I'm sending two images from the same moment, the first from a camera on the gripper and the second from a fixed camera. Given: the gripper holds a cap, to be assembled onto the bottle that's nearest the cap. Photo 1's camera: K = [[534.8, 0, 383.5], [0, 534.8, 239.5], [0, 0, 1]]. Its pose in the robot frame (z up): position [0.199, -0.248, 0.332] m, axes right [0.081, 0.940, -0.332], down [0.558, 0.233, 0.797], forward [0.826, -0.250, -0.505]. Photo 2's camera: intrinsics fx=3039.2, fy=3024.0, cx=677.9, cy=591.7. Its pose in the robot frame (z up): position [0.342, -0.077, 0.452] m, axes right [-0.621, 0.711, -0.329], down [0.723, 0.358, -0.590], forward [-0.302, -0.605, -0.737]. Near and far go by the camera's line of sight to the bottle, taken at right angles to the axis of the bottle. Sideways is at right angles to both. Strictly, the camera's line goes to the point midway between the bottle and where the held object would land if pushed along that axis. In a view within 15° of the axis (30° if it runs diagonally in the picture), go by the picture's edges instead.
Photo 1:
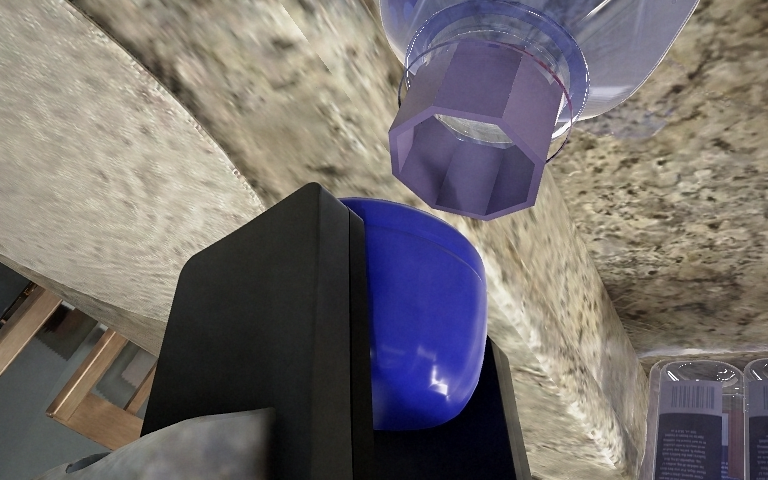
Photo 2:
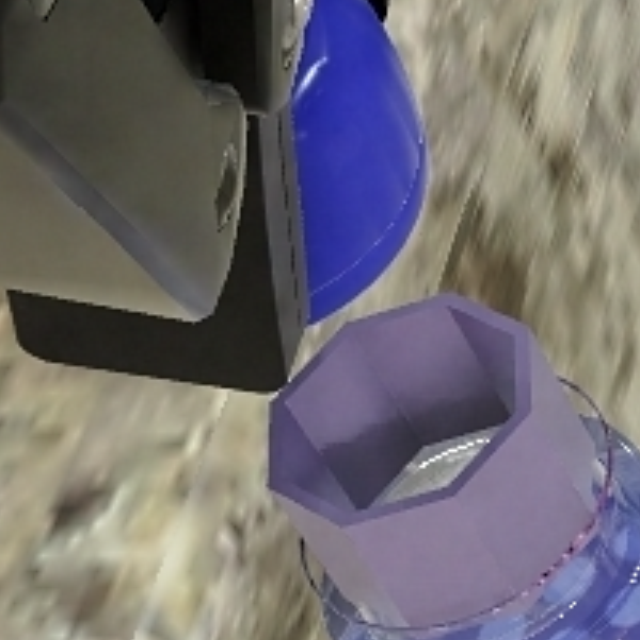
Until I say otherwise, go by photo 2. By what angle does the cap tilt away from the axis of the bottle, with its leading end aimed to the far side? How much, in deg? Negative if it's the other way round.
11
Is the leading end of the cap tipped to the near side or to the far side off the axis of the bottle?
Far side
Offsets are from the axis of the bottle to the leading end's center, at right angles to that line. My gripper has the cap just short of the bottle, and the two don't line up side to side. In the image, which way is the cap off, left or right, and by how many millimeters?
Left, 1 mm
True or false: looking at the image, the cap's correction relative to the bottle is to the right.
True
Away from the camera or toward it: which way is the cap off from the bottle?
away
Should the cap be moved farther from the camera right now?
No
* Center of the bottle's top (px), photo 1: [462, 169]
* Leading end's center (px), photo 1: [375, 260]
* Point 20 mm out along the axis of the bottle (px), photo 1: [426, 271]
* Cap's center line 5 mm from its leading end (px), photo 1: [369, 291]
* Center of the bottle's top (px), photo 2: [398, 406]
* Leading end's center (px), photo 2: [252, 205]
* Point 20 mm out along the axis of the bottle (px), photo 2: [301, 252]
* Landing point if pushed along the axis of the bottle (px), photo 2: [356, 368]
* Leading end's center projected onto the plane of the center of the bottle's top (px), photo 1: [419, 154]
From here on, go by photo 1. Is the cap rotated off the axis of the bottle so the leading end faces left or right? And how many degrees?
11° left
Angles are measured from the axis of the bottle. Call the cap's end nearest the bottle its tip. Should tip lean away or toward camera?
toward
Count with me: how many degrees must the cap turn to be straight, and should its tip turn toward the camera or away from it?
3 degrees, toward the camera.
